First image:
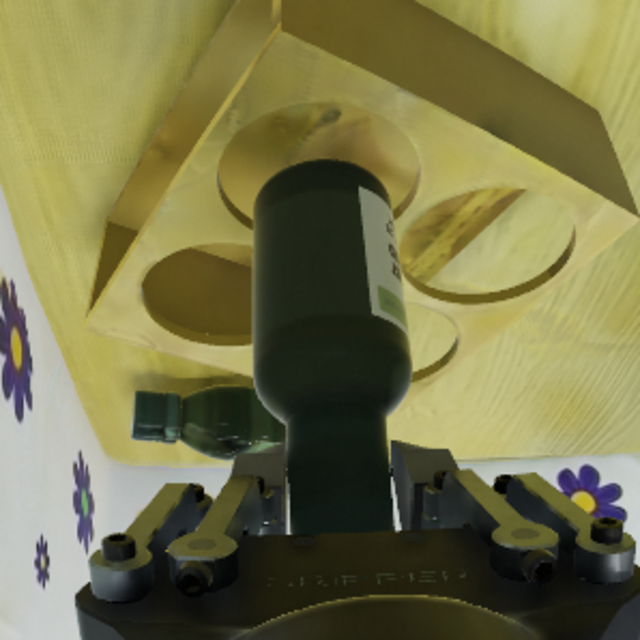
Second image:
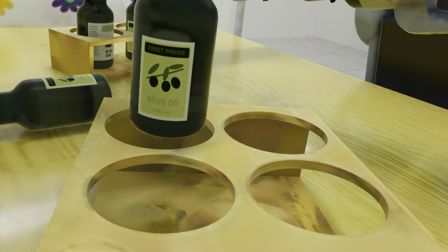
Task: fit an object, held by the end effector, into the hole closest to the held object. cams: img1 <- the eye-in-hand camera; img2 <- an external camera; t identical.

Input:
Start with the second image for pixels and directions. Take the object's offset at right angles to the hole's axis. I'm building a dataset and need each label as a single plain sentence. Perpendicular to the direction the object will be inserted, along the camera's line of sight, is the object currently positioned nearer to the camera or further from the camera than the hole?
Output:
It is positioned nearer to the camera.
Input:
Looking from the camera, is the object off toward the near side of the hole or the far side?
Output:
Near side
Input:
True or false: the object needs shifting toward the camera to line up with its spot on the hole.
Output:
False
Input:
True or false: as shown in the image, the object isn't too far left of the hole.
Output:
True
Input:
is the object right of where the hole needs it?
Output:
yes
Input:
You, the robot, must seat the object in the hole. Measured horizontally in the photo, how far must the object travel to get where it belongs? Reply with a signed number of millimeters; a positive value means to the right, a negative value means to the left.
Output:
-4 mm
